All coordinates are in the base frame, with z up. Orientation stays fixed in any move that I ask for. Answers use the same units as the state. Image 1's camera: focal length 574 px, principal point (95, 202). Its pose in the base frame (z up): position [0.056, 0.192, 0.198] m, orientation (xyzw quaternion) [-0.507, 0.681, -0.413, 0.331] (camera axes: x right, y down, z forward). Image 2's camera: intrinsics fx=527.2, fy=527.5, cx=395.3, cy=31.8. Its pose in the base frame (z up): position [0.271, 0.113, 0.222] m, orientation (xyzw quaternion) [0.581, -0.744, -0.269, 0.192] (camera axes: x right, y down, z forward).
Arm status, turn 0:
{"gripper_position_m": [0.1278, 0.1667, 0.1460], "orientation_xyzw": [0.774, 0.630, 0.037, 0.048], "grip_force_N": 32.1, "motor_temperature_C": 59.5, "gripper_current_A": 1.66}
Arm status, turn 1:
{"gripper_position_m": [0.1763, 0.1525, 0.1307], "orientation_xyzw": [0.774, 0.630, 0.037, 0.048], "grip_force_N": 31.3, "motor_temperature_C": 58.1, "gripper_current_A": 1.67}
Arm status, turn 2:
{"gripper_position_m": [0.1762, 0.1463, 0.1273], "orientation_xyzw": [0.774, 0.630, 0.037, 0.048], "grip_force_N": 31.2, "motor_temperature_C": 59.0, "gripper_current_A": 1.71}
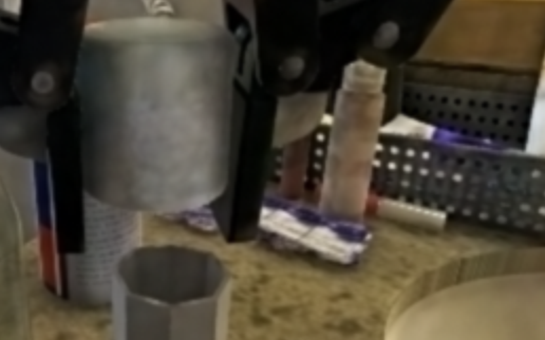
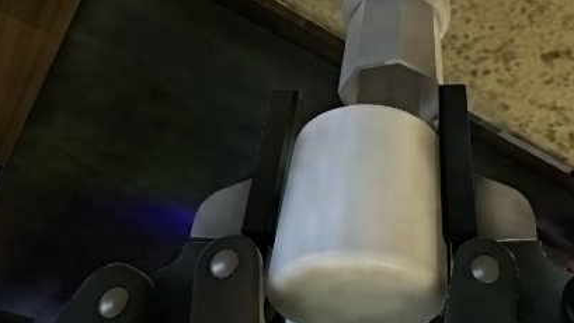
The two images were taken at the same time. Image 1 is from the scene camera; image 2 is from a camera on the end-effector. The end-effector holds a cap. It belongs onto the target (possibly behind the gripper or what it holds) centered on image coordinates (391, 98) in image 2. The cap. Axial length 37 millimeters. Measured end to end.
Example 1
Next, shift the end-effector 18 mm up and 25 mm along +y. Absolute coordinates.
[0.1762, 0.1713, 0.1453]

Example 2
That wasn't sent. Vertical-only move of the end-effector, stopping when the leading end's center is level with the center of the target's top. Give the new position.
[0.1762, 0.1463, 0.1051]

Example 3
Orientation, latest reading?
[0.774, 0.630, 0.037, 0.048]
